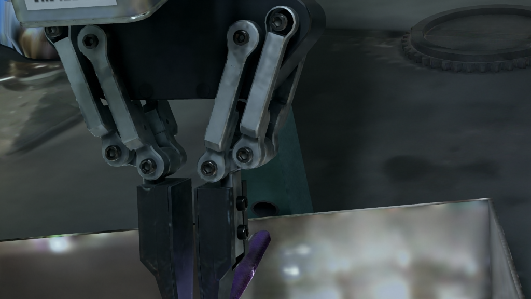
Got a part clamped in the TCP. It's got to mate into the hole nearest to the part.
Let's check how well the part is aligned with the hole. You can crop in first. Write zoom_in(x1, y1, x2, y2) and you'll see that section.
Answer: zoom_in(230, 199, 330, 299)
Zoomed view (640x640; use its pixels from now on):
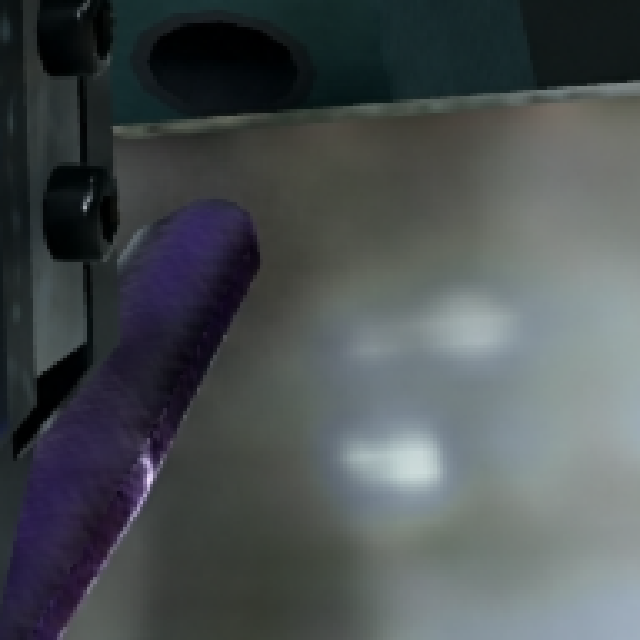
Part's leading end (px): [221, 213]
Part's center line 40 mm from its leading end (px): [40, 523]
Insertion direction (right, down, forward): [0.18, -0.43, 0.88]

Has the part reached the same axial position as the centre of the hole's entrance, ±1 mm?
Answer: No
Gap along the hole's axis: 18.9 mm
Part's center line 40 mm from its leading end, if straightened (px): [97, 542]
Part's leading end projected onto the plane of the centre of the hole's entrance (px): [273, 74]

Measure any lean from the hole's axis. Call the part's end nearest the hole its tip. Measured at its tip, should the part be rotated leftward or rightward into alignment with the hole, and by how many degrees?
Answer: Leftward, 5°

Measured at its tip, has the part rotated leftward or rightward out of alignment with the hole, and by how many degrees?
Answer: Rightward, 5°
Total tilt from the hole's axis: 5°
